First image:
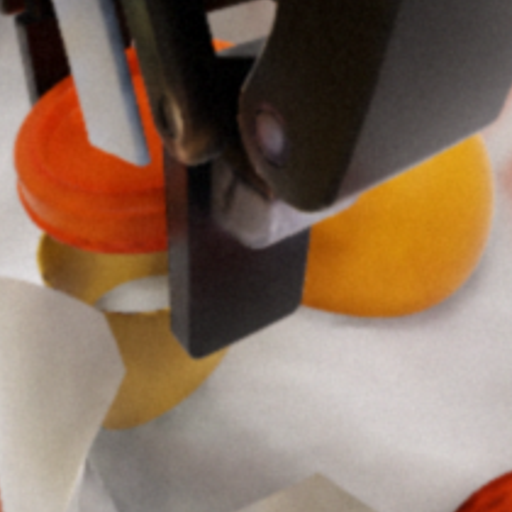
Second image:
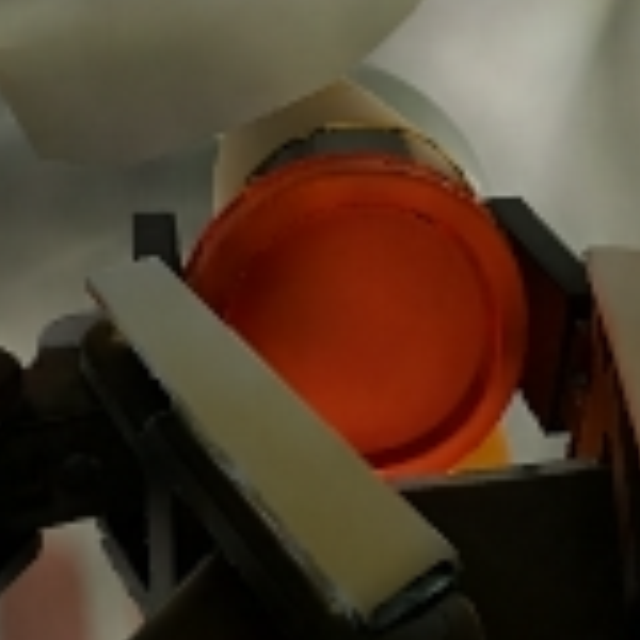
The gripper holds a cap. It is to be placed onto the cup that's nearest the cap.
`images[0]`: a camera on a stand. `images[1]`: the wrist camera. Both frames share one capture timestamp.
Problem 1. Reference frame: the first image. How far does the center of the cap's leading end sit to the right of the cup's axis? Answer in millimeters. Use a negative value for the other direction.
4.9
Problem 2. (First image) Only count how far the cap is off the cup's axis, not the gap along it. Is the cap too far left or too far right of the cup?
right
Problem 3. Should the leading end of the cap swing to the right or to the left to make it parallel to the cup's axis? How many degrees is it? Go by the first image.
left, 6°
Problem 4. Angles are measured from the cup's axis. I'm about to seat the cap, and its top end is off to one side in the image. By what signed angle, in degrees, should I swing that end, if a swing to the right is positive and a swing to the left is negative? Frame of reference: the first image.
6°
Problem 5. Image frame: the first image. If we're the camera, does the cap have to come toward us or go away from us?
away from us
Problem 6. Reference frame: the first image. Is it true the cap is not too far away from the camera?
Yes
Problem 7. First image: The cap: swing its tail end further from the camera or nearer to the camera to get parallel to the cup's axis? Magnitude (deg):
further, 5°
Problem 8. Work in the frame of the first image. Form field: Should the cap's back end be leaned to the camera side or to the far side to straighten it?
The back end should be leaned 5° to the far side.
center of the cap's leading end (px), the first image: (158, 147)
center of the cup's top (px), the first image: (145, 234)
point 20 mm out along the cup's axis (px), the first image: (130, 148)
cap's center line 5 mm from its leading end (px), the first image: (151, 124)
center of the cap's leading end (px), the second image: (351, 328)
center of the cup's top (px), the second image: (355, 253)
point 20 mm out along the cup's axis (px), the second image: (391, 302)
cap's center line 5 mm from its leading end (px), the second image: (360, 338)
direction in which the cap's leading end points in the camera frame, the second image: [-0.04, -0.14, 0.99]
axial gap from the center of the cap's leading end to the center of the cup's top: 22.3 mm
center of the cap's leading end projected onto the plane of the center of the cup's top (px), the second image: (316, 270)
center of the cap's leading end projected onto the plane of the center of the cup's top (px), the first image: (171, 245)
